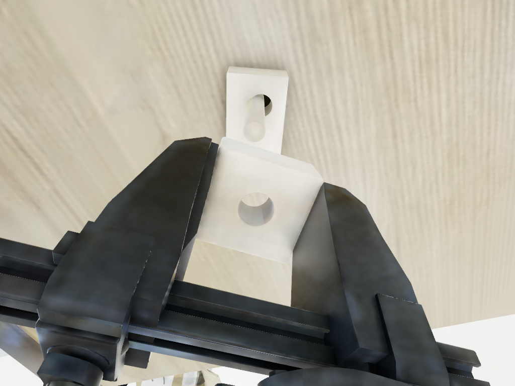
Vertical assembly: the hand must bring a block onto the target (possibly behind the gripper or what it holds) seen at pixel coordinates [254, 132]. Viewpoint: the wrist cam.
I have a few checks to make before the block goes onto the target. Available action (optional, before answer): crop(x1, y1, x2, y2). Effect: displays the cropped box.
crop(170, 80, 360, 270)
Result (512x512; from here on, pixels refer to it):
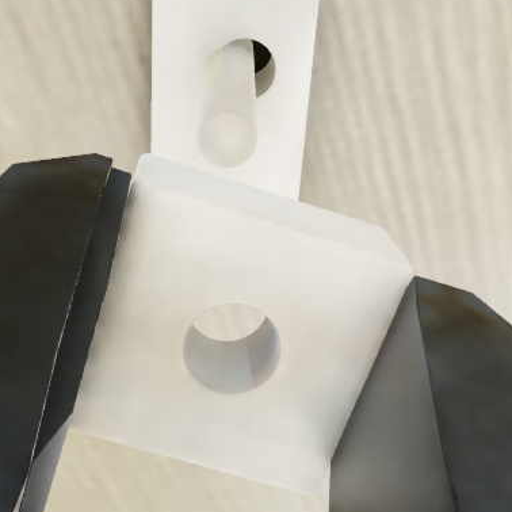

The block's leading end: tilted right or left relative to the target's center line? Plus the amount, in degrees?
3° left

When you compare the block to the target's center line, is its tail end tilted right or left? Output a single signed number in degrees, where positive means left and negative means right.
-3

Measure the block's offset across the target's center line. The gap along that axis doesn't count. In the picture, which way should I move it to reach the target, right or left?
left

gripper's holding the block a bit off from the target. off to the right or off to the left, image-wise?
to the right

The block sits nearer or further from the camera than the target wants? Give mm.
Further, 7.1 mm.

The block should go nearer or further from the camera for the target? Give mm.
Nearer, 7.1 mm.

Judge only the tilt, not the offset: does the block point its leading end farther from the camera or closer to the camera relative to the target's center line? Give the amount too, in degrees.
12° farther

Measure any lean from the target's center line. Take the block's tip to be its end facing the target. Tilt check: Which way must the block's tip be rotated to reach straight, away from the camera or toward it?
The tip must be rotated 12° toward the camera.

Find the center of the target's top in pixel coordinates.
[226, 141]

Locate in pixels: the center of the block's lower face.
[227, 301]

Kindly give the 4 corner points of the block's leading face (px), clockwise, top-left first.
[142, 149], [386, 227], [303, 435], [76, 372]

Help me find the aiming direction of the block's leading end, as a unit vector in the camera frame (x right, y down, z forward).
[-0.05, -0.35, 0.94]

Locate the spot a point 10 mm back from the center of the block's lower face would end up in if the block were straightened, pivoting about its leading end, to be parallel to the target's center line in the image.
[226, 349]

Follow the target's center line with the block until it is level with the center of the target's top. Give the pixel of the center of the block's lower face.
[230, 184]
